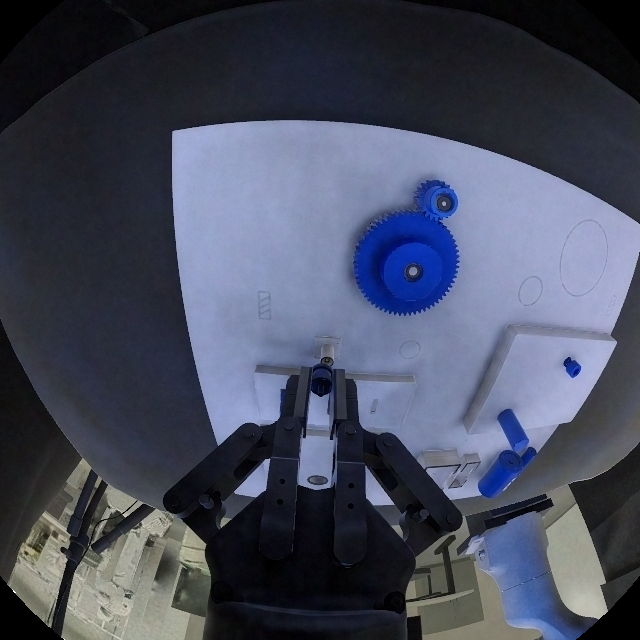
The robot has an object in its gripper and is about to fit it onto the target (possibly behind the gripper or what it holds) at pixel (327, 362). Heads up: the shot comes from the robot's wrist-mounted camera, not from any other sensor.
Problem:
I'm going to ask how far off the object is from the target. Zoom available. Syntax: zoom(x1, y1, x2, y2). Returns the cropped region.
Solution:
zoom(280, 320, 380, 420)
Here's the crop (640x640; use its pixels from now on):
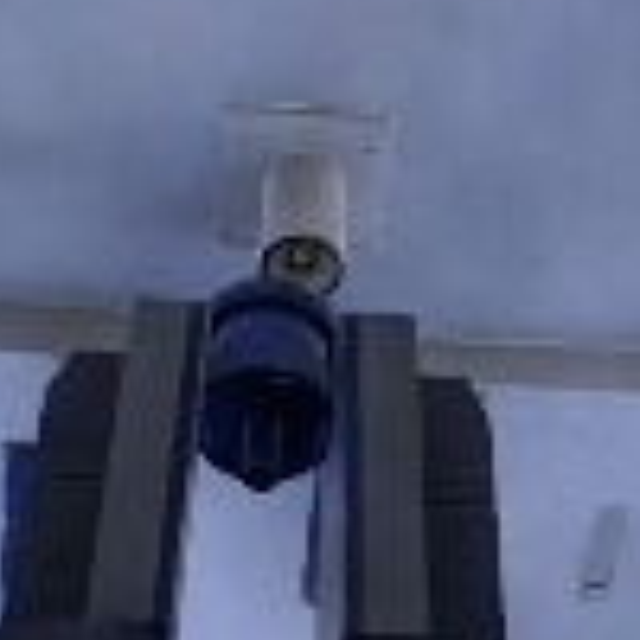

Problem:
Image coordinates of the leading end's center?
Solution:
(269, 336)

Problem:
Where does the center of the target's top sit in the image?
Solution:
(301, 272)

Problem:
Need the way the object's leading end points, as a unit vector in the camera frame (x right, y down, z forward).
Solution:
[0.04, -0.40, 0.91]

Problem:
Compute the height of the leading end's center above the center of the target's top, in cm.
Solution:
0.2

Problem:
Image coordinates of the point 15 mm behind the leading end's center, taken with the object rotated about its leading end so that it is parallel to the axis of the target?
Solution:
(262, 437)

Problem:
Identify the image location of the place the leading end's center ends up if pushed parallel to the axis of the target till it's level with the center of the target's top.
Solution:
(269, 323)

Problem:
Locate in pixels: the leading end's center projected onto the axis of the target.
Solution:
(300, 284)

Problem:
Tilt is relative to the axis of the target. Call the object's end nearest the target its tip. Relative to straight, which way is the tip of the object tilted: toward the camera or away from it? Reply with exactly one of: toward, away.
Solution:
away

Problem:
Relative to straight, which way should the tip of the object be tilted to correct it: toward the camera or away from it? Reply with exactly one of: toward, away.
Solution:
toward

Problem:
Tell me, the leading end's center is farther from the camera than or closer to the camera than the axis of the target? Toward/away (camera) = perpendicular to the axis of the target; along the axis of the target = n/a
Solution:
Farther
